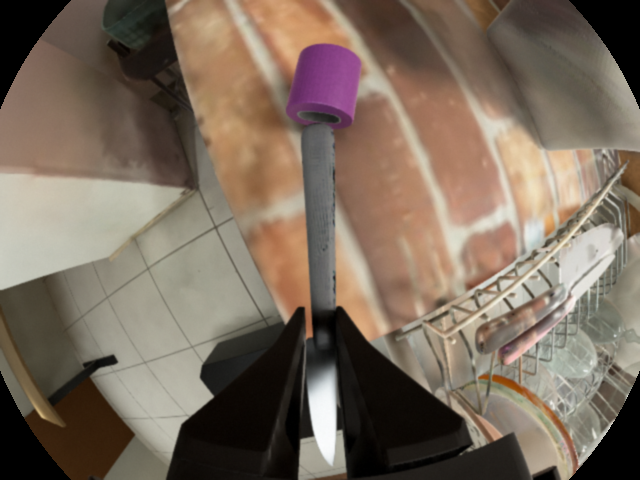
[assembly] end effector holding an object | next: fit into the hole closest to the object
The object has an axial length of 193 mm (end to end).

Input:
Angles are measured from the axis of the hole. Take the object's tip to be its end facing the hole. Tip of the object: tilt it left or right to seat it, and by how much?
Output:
Right by 11°
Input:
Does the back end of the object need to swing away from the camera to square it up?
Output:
Yes
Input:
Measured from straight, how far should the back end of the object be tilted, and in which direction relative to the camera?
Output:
8°, away from the camera
